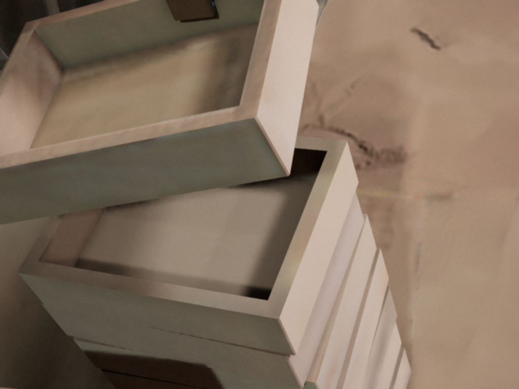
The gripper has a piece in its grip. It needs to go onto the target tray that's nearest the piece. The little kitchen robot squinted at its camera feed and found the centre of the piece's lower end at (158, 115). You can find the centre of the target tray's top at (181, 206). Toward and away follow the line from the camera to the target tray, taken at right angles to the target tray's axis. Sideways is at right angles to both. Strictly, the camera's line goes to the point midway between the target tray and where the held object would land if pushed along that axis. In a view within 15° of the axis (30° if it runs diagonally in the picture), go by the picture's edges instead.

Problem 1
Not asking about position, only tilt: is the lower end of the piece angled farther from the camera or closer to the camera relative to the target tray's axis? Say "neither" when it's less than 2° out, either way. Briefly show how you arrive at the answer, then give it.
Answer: Lower end at (158, 115)
30 mm back along its center line: (131, 76)
If it were straight, that would be at (138, 75)
The difference has a component of 3.1 px farther from the camera
At about 1.14 px/mm, that's 3.1 / 1.14 = 2.7 mm
Its rear end leans asin(2.7 / 30) = 5° that way, so its lower end points closer to the camera
Final answer: Closer
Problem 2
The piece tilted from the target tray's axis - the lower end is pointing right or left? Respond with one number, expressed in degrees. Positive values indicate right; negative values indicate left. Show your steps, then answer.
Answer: Lower end at (158, 115)
30 mm back along its center line: (131, 76)
If it were straight, that would be at (138, 75)
The difference has a component of 6.2 px left
At about 1.89 px/mm, that's 6.2 / 1.89 = 3.3 mm
Its rear end leans asin(3.3 / 30) = 6° that way, so its lower end points right
Final answer: 6
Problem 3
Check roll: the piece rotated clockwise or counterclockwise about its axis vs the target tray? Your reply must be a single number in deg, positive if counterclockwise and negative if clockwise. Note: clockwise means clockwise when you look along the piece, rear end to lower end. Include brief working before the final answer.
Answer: Across its lower end, its midline runs from (30, 142) to (306, 83)
Matched to the target tray, that would run from (42, 120) to (298, 109)
So it's rolled about 12° counterclockwise
Final answer: 12
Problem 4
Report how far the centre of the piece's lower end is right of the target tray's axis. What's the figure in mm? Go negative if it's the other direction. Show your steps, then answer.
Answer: Lower end at (158, 115), target tray at (181, 206)
Gap along the axis ≈ 73.1 mm
Pushed straight on, it lands at (199, 198)
Its miss has a component of 19.4 px right
Scale that way ≈ 1.63 px/mm
Offset = 19.4 / 1.63 = 11.9 mm
Final answer: 11.9
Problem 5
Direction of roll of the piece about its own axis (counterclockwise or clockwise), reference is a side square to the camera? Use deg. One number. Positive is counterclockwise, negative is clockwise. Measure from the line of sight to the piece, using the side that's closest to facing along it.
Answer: -35
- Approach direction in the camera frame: [0.26, 0.63, 0.73]
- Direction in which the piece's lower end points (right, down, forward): [0.39, 0.63, 0.67]
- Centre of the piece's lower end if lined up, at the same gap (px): (138, 124)
